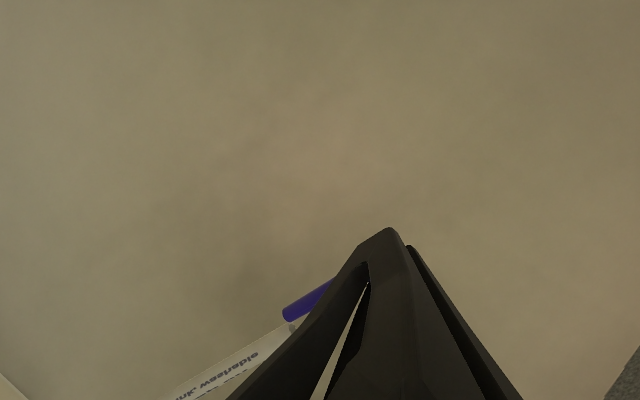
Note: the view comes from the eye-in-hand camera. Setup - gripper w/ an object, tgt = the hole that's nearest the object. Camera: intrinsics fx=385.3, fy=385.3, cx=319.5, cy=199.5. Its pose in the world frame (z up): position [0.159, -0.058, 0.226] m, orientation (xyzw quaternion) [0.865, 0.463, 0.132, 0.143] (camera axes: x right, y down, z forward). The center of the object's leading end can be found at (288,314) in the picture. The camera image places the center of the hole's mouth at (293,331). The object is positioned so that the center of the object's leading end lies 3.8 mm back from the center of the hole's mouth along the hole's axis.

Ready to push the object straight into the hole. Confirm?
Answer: No. Tilt the object's rear end 26 deg away from the camera, pivoting on its leading end. Move the object 6.3 mm down in the image and 6.8 mm away from the camera. Then slide it straight in.
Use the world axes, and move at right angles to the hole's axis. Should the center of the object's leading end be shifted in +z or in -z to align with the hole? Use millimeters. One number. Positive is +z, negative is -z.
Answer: -2.0
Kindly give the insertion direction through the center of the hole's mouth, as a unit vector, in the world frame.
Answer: [0.00, -1.00, -0.01]
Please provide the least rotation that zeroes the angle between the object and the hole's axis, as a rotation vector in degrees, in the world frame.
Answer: [-22, 0, -14]
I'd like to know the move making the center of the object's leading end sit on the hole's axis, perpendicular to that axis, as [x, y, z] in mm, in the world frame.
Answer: [9.1, 0.0, -2.0]
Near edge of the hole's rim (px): (290,332)
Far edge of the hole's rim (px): (296,329)
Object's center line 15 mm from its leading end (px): (314,299)
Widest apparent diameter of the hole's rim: 18 px
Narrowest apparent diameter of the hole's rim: 6 px
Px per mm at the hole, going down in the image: 2.7
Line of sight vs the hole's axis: 70 deg
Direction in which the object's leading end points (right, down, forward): [-0.66, 0.52, 0.55]
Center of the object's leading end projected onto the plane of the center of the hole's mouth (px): (280,319)
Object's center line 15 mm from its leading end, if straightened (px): (322,294)
